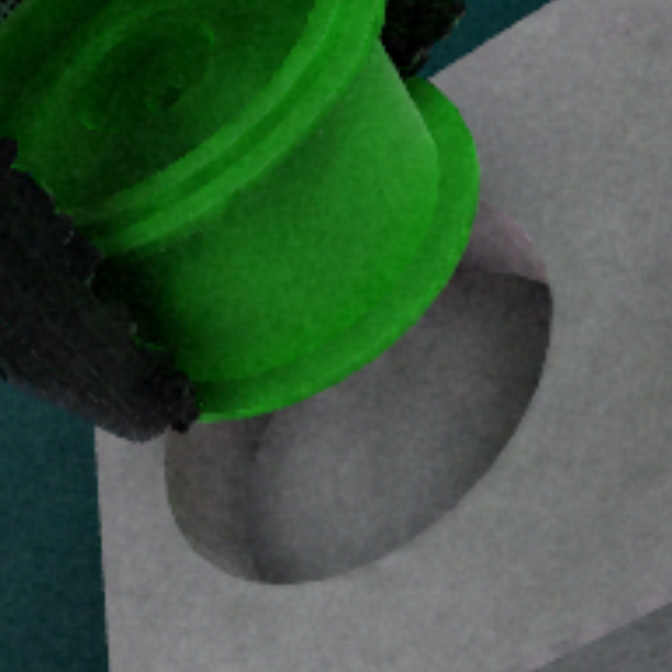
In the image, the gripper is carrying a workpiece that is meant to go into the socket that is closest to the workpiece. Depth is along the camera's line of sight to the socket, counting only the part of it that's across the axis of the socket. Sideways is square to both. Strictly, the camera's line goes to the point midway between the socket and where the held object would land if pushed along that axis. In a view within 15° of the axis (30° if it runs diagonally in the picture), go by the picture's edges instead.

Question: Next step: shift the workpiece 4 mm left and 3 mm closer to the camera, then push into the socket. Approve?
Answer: No. Tilt the workpiece's tail end 6 degrees left and 11 degrees farther from the camera, pivoting on its leading end. Then make that move, and guide it straight in.
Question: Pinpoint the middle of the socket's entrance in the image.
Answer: (340, 372)
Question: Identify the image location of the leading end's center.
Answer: (272, 237)
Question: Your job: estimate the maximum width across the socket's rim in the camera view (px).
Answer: 459 px
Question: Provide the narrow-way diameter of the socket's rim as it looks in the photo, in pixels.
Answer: 301 px
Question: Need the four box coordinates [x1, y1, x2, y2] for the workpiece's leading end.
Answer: [88, 78, 483, 431]
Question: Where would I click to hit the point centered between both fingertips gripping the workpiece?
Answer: (241, 218)
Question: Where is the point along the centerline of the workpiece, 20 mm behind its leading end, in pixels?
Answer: (136, 64)
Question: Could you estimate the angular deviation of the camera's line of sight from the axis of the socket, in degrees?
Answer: 50 degrees
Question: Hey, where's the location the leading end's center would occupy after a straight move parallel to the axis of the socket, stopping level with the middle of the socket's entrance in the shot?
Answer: (360, 325)
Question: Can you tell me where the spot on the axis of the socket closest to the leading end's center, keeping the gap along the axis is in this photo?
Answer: (249, 287)
